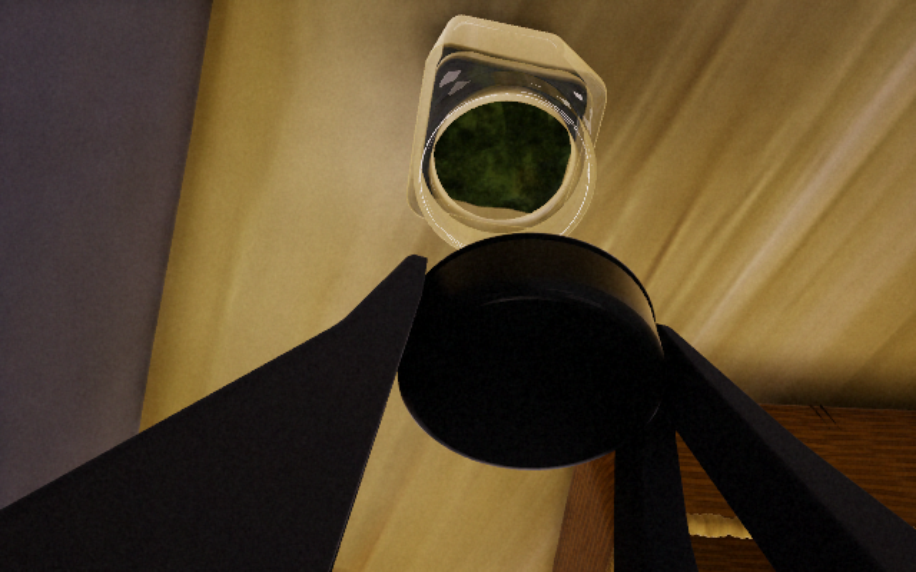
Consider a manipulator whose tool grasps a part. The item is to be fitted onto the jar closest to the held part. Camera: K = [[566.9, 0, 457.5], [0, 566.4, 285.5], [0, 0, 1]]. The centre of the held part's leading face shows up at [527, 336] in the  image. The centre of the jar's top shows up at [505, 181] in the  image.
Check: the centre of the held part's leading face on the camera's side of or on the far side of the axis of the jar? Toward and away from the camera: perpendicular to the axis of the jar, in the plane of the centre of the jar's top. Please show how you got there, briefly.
Leading end at [527, 336], jar at [505, 181]
Gap along the axis ≈ 28.5 mm
Pushed straight on, it lands at [517, 262]
Its miss has a component of 81.6 px away from the camera
Scale that way ≈ 4.32 px/mm
Offset = 81.6 / 4.32 = 18.9 mm
=> far side
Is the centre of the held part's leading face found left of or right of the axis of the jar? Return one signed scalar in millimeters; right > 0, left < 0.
0.3
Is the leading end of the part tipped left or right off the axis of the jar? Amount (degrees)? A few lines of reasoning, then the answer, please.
Leading end at [527, 336]
10 mm back along its center line: [528, 377]
If it were straight, that would be at [531, 372]
The difference has a component of 4.3 px left
At about 6.19 px/mm, that's 4.3 / 6.19 = 0.7 mm
Its tail end leans asin(0.7 / 10) = 4° that way, so its leading end points right
=> 4 degrees right
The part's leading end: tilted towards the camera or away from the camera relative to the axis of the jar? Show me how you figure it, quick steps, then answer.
If it were straight, the part would be seen about 35° from end-on
It's seen about 42° from end-on
Its tail end leans 42 - 35 = 7° away from the camera, so its leading end points towards the camera
=> towards
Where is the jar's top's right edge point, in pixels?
[598, 167]
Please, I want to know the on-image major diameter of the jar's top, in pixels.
184
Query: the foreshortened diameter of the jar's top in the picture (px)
174
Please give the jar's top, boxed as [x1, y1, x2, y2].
[414, 86, 598, 262]
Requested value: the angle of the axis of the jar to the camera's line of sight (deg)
20
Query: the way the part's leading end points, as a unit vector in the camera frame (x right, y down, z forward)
[0.08, -0.60, 0.80]
